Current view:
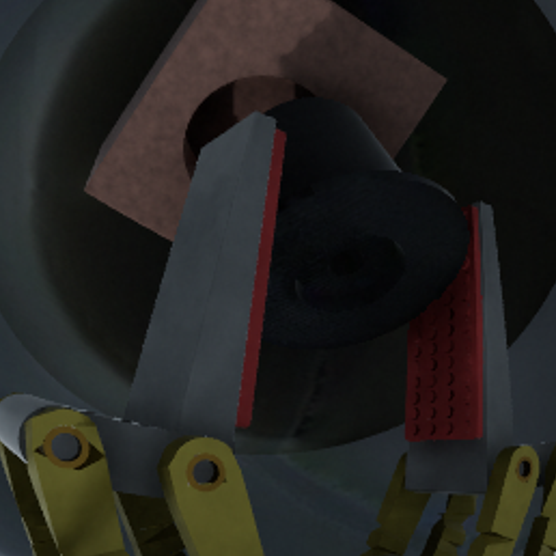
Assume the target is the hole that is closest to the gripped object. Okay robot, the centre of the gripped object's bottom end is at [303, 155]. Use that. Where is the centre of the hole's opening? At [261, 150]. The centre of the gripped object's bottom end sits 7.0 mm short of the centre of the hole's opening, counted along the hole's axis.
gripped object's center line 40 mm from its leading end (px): [345, 260]
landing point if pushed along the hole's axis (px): [299, 145]
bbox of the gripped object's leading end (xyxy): [235, 96, 368, 206]
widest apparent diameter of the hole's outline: 154 px
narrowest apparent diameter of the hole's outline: 141 px

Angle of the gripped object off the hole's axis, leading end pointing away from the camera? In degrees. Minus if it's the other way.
-15

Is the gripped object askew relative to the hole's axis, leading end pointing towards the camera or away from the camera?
towards
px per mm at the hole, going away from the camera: 3.3
